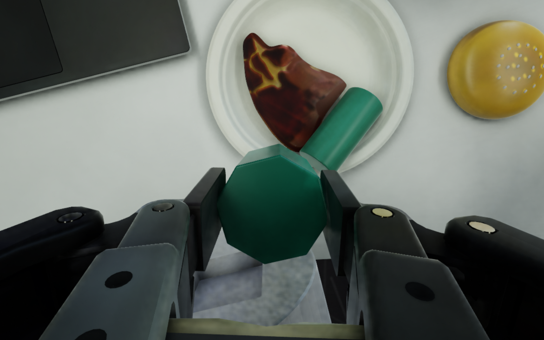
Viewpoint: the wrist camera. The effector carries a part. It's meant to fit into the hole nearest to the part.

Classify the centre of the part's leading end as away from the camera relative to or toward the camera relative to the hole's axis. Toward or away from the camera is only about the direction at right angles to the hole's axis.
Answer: Toward
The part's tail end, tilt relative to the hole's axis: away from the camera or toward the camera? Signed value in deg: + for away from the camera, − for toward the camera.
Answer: -0.8
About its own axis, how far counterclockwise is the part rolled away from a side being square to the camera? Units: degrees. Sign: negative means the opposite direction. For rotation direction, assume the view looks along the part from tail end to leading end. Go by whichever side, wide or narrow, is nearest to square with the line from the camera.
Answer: -5.2
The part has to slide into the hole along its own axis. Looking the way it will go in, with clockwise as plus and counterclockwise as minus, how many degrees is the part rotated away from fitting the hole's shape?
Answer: +2.3°
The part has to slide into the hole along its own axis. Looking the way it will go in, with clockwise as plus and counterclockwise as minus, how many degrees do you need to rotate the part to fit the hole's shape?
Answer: -2.3°
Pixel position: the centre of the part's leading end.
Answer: [283, 235]
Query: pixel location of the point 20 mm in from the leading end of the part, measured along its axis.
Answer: [272, 192]
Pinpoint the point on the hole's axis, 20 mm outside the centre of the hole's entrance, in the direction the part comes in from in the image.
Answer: [210, 238]
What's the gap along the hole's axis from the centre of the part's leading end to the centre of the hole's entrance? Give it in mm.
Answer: 15.9 mm
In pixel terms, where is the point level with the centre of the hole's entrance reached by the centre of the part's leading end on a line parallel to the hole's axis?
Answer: [292, 268]
